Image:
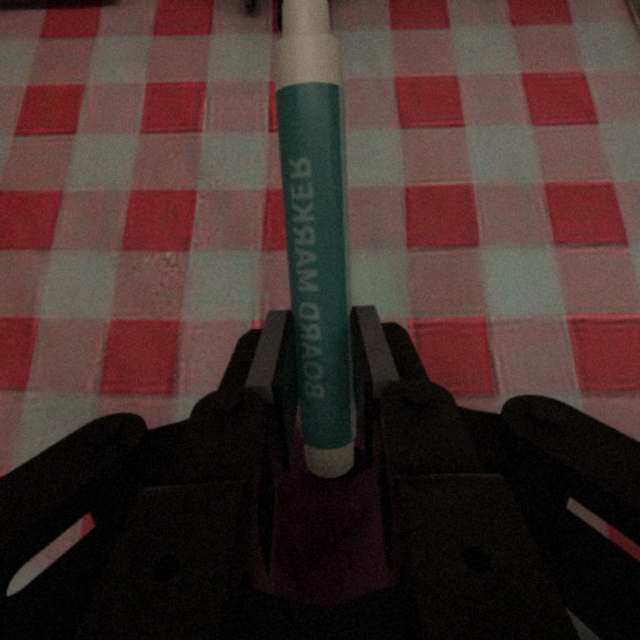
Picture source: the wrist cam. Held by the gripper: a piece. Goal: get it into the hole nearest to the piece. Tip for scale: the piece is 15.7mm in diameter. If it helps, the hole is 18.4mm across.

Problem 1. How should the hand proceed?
Shift the piece 2.7 mm right and 4.9 mm farther from the camera. Then push it straight in.
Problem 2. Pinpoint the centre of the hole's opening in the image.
[339, 460]
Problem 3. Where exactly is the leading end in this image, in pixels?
[330, 464]
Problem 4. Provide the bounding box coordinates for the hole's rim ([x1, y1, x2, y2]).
[308, 444, 369, 479]
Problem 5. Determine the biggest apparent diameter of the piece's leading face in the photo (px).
48 px
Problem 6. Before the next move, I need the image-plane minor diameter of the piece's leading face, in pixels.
29 px
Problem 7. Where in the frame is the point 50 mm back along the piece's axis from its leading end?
[320, 294]
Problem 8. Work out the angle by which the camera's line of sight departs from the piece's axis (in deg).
56°
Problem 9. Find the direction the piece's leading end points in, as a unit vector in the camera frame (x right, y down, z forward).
[0.05, 0.97, 0.25]
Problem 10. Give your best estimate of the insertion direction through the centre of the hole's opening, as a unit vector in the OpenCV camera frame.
[0.05, 0.97, 0.23]
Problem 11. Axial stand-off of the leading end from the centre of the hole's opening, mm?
2.0 mm
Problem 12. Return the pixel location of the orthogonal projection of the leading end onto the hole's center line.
[338, 454]
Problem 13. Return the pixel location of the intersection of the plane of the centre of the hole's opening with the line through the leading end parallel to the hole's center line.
[330, 470]
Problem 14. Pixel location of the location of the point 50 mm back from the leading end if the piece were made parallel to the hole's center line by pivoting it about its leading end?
[321, 293]
